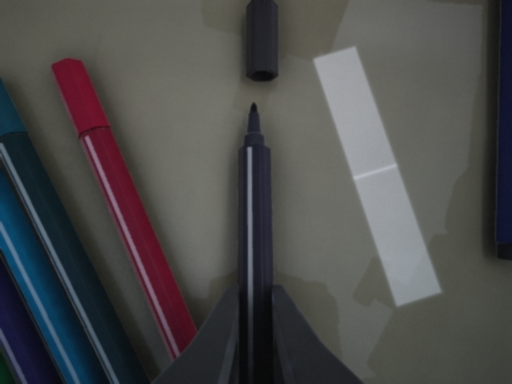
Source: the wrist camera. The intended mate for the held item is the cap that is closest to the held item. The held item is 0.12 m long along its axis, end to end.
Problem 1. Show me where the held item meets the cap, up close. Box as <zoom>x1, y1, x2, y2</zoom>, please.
<zoom>180, 10, 370, 200</zoom>
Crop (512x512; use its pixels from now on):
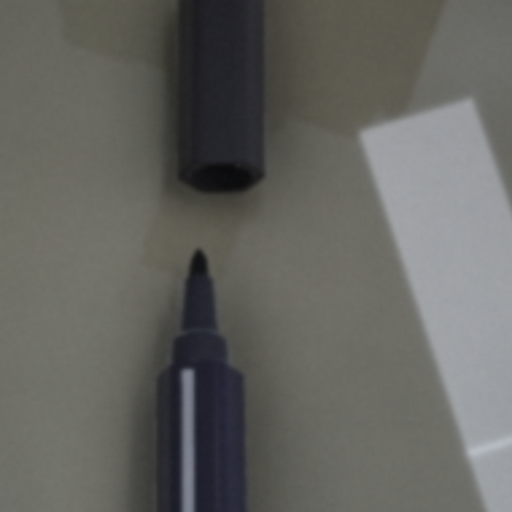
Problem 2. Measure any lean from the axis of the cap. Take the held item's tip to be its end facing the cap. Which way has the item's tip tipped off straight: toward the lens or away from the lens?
Away from the lens, by 10°.
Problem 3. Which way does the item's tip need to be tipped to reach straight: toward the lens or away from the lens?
Toward the lens, by 10°.
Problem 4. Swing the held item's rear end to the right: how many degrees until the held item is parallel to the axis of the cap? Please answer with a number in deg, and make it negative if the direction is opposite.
-1
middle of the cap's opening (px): [221, 178]
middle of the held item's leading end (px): [198, 248]
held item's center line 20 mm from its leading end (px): [200, 393]
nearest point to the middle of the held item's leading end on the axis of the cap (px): [221, 249]
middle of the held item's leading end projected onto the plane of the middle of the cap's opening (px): [198, 177]
